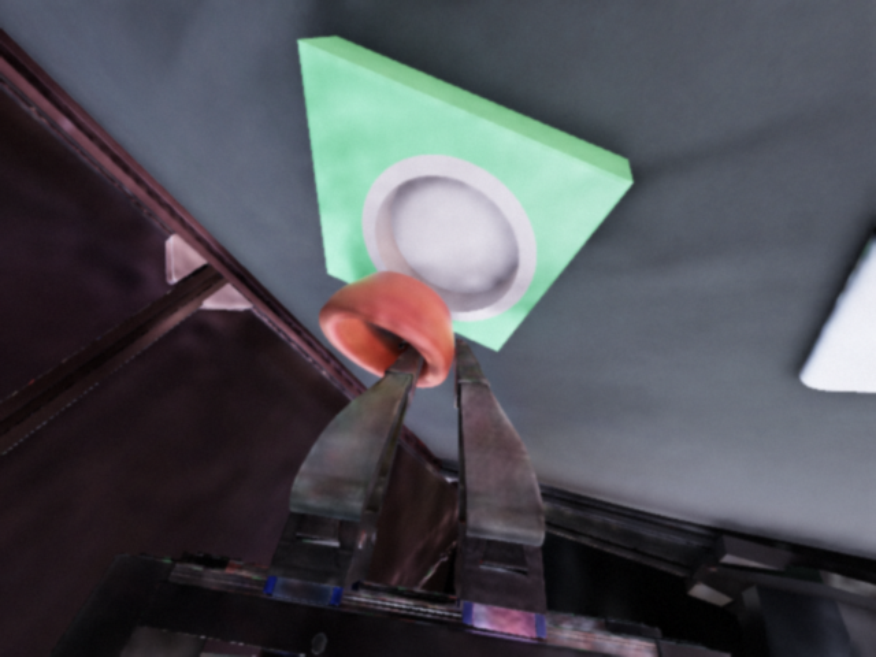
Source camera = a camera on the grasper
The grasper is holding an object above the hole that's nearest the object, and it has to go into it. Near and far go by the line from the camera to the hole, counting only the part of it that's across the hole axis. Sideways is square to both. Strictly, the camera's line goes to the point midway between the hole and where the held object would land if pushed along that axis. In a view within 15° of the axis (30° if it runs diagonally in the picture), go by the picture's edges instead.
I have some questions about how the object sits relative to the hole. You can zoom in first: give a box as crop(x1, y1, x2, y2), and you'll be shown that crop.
crop(300, 110, 580, 390)
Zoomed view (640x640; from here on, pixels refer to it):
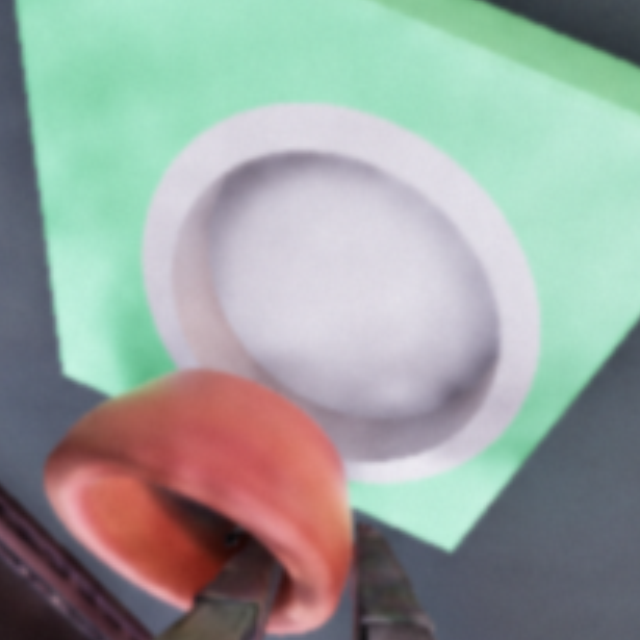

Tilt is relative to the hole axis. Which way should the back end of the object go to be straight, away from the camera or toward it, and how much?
Toward the camera, 5 degrees.

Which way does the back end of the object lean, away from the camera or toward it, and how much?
Away from the camera, 5 degrees.

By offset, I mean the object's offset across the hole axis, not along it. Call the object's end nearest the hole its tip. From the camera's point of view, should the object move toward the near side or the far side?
Toward the near side.

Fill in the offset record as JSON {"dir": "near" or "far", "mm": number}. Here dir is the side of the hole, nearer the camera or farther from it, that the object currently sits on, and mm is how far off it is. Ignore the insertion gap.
{"dir": "far", "mm": 34.9}
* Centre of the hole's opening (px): (325, 336)
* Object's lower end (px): (245, 450)
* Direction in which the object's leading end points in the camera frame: [0.35, -0.77, 0.53]
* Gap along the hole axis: 10.0 mm
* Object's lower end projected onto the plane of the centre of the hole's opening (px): (261, 424)
